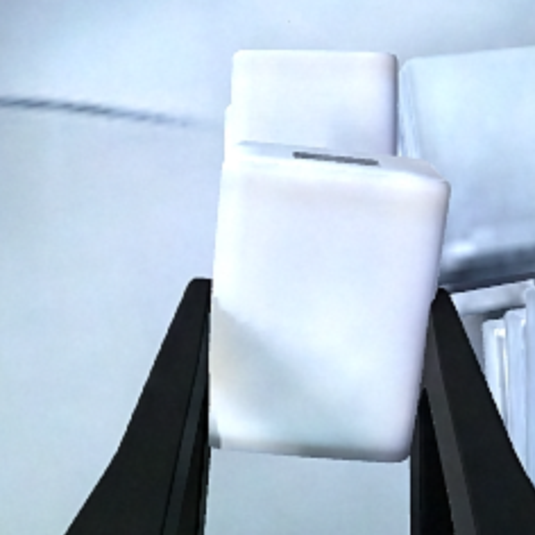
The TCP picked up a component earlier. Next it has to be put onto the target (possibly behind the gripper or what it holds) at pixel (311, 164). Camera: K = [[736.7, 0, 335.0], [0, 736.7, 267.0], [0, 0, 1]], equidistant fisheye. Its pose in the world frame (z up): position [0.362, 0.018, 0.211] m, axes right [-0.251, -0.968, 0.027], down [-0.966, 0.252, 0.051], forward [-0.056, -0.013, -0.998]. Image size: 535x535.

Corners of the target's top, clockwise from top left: (230, 52), (390, 51), (393, 280), (231, 282)
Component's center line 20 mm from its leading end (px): (321, 319)
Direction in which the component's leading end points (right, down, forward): [-0.04, -0.32, 0.95]
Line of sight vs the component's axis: 19°

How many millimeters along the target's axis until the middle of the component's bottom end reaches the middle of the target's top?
Hard to tell from nearly end-on: roughly 2 to 17 mm. A side view would help.
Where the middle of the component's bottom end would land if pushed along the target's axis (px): (318, 272)

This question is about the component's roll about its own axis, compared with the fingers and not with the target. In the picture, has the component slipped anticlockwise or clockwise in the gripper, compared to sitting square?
clockwise

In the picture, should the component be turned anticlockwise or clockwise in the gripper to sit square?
anticlockwise

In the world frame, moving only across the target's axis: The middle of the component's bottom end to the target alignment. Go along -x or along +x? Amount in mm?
+x, 20 mm

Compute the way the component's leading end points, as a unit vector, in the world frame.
[0.26, -0.05, -0.96]

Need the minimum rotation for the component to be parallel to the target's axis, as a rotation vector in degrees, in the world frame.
[3, 15, 0]

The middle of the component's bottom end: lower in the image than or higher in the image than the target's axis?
Lower

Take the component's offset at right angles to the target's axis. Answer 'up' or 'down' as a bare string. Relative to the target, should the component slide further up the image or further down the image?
up

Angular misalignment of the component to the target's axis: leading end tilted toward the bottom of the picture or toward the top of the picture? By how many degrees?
Up, 16°

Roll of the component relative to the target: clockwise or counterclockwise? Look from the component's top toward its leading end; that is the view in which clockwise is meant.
Clockwise

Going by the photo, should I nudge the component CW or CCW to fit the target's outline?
Nudge it 6° CCW.
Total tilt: 16°
